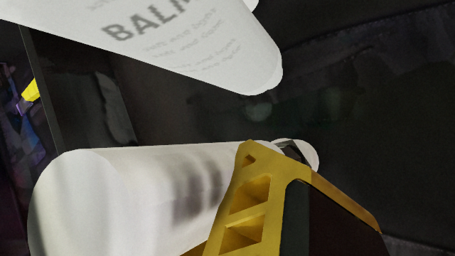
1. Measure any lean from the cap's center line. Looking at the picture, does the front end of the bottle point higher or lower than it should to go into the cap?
higher
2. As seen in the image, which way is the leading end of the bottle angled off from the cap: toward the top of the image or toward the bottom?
top
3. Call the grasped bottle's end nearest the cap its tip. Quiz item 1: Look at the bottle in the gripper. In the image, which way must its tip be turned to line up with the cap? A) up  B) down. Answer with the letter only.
B
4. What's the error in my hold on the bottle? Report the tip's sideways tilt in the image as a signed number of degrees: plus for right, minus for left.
8°
